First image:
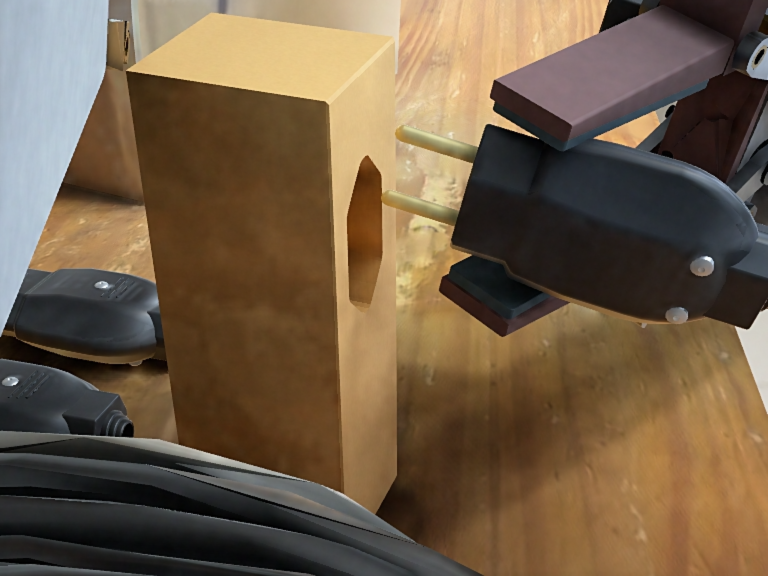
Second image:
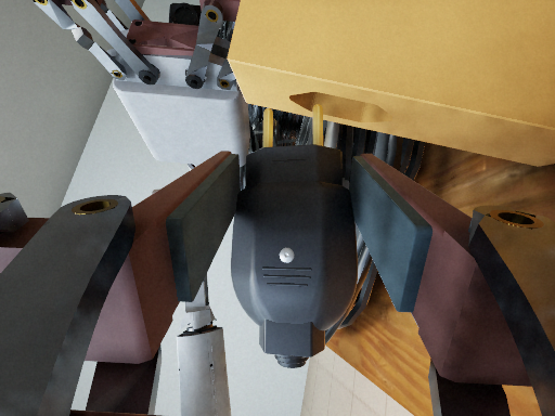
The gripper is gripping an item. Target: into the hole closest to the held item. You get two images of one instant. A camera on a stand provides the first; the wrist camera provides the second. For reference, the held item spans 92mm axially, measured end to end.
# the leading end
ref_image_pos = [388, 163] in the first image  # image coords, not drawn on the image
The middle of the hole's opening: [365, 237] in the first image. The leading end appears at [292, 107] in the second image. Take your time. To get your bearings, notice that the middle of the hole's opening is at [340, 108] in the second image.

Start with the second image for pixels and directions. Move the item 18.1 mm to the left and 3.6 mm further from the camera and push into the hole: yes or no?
No. That move goes the wrong way. Swing the item's tail end 12.9° to the left and 7.9° further from the camera, pivoting on its leading end. Shift the item 18.1 mm to the right and 3.6 mm further from the camera. Then guide it straight in.
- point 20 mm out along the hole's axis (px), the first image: [447, 253]
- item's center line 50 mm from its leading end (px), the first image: [603, 230]
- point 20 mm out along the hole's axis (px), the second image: [328, 158]
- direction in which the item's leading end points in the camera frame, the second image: [0.01, -0.99, 0.13]
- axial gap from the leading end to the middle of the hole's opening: 4.6 mm
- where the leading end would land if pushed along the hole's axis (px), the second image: [295, 95]
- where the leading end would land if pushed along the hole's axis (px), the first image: [369, 160]
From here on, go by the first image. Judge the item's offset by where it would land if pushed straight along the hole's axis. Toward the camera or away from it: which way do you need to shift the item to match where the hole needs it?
Away
